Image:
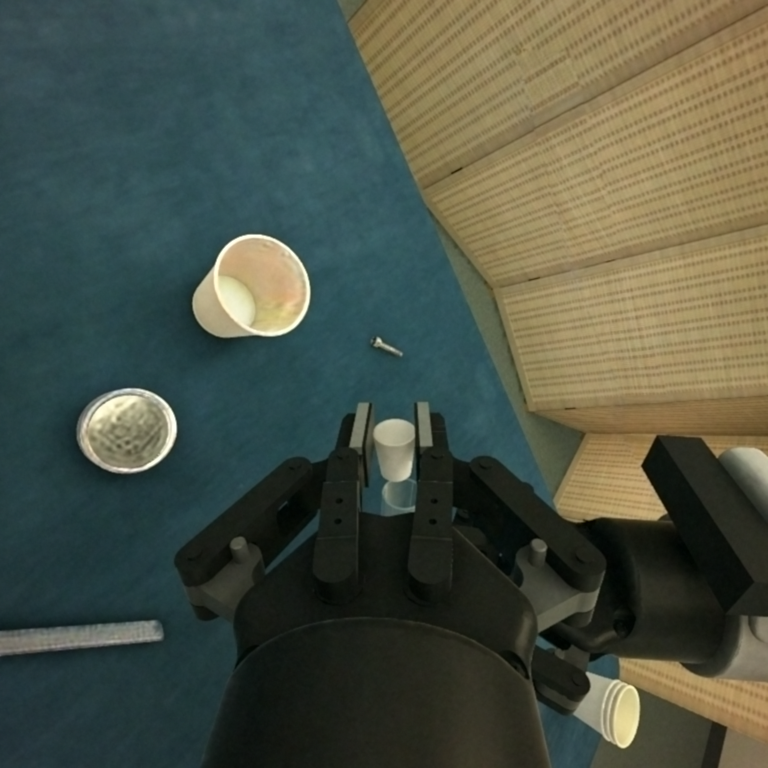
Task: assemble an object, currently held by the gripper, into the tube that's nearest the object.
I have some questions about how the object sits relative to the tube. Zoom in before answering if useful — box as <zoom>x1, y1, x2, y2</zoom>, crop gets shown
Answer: <zoom>330, 420, 450, 540</zoom>
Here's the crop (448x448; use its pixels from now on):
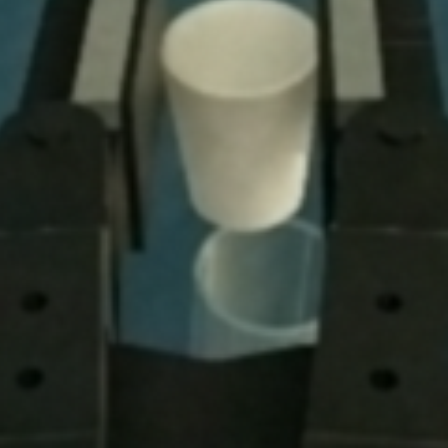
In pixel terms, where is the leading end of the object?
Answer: (246,193)
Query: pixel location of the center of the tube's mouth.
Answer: (272,270)
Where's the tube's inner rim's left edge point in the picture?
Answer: (203,262)
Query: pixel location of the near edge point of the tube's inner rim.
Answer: (268,325)
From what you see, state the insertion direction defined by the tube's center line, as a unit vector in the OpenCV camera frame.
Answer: [-0.05, 0.81, 0.58]
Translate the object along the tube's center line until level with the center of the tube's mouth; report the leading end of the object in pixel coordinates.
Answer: (243,223)
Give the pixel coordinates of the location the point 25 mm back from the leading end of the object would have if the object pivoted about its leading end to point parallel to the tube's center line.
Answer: (259,56)
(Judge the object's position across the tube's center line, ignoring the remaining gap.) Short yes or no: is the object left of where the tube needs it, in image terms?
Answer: Yes
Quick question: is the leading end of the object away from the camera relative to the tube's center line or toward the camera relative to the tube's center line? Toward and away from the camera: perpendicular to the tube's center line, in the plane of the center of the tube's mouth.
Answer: away
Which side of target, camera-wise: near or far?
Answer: Far.
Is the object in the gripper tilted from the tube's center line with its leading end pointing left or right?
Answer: right
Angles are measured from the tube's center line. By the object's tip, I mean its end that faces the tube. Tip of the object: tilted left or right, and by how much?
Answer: Right by 5.4°
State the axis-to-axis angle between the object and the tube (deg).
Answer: 5.8 degrees
